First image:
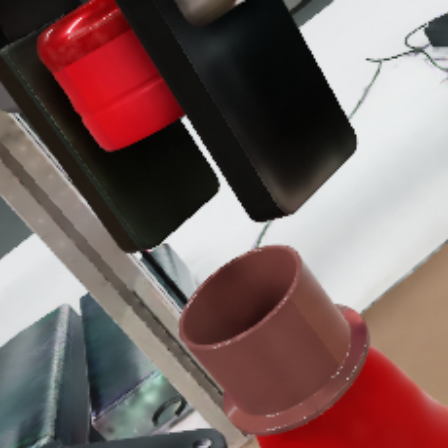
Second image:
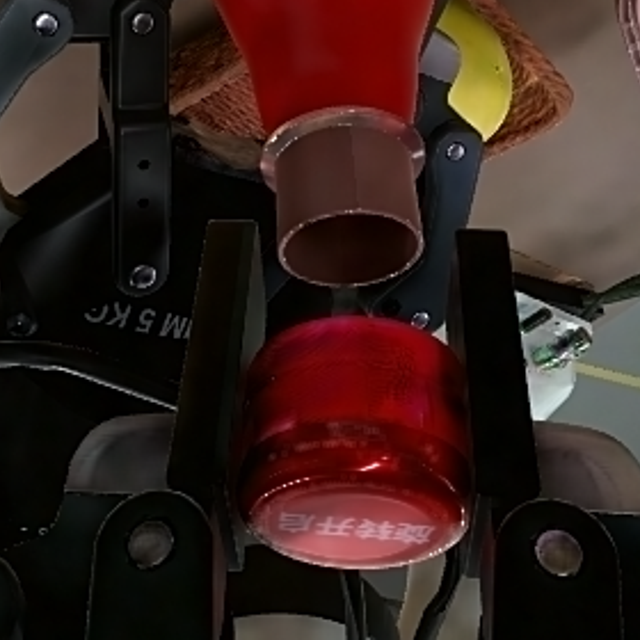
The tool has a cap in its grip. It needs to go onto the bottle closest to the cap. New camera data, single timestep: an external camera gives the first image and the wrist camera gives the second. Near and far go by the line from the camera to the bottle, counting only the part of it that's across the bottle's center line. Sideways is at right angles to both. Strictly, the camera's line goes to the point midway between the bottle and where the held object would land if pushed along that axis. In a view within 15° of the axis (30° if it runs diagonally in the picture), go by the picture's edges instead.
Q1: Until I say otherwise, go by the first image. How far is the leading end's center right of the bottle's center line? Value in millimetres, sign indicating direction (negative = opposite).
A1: 10.7
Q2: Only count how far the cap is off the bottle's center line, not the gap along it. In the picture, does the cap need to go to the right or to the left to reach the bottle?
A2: It needs to go to the left.
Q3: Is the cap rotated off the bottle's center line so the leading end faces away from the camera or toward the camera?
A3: Toward
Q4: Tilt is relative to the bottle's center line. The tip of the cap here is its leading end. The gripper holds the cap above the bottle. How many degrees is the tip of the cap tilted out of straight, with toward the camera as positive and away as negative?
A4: +9°
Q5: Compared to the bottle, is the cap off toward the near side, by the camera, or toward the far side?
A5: Toward the far side, 10.6 mm.
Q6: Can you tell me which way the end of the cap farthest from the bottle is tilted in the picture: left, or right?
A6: Right
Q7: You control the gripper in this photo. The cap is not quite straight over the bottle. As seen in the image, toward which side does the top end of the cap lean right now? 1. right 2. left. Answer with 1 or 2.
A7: 1
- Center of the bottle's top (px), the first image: (238, 293)
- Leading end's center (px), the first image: (180, 101)
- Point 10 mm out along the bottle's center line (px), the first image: (203, 249)
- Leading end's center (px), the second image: (355, 378)
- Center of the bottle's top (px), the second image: (351, 251)
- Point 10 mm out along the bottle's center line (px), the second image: (356, 307)
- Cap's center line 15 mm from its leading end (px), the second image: (355, 491)
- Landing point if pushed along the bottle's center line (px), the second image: (339, 199)
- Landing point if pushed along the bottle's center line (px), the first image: (272, 232)
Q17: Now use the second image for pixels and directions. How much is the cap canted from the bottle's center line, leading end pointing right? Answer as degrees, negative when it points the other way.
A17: 5
